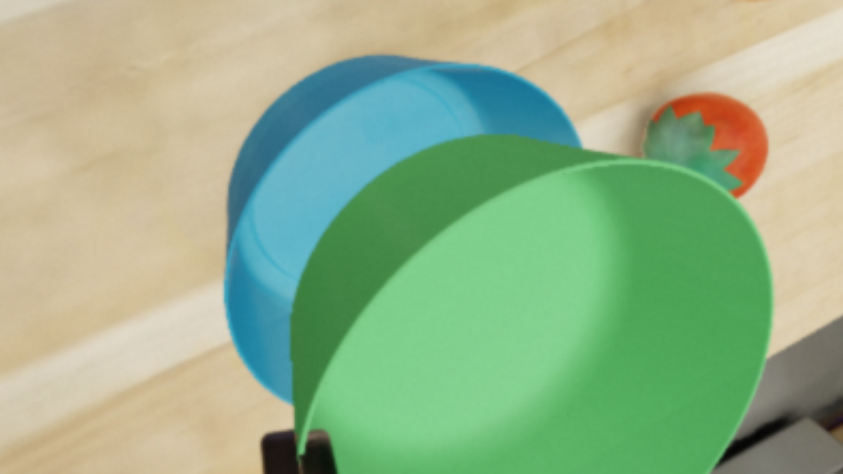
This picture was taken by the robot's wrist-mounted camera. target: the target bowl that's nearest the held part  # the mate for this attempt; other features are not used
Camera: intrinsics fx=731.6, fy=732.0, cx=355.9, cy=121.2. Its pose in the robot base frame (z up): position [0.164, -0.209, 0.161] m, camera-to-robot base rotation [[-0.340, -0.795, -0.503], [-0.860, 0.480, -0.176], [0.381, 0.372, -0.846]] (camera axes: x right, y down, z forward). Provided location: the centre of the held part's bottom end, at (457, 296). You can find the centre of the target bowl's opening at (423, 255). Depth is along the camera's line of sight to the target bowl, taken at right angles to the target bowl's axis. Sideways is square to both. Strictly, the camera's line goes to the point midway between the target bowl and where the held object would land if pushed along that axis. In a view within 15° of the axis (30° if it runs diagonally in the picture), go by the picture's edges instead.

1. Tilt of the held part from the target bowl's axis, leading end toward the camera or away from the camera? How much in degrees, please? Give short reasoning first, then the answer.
If it were straight, the held part would be seen about 47° from end-on
It's seen about 44° from end-on
Its rear end leans 47 - 44 = 3° toward the camera, so its leading end points away from the camera
So: 3° away
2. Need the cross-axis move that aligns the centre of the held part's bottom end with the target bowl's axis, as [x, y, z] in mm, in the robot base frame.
[1.0, -0.1, 0.0]
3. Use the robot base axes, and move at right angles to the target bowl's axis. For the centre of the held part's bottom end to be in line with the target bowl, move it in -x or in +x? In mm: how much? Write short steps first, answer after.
Move right ≈ 0.3 mm, along [0.24, -0.97, 0.00]
Move away from the camera ≈ -1.0 mm, along [-0.97, -0.24, 0.00]
x: 0.3 × 0.24 + -1.0 × -0.97 = 1.0 mm
So: 1.0 mm +x
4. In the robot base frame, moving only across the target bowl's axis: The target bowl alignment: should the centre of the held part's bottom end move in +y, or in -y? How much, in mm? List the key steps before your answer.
Move right ≈ 0.3 mm, along [0.24, -0.97, 0.00]
Move away from the camera ≈ -1.0 mm, along [-0.97, -0.24, 0.00]
y: 0.3 × -0.97 + -1.0 × -0.24 = -0.1 mm
So: 0.1 mm -y
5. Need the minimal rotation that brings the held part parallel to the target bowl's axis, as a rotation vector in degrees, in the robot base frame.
[1, -3, 0]
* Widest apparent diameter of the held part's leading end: 351 px
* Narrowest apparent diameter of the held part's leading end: 263 px
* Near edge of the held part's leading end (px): (360, 185)
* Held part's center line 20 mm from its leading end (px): (495, 339)
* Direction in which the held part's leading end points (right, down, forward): [-0.35, -0.33, 0.88]
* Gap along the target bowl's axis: 19.8 mm
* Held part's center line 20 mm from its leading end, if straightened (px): (496, 342)
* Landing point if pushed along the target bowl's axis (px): (424, 258)
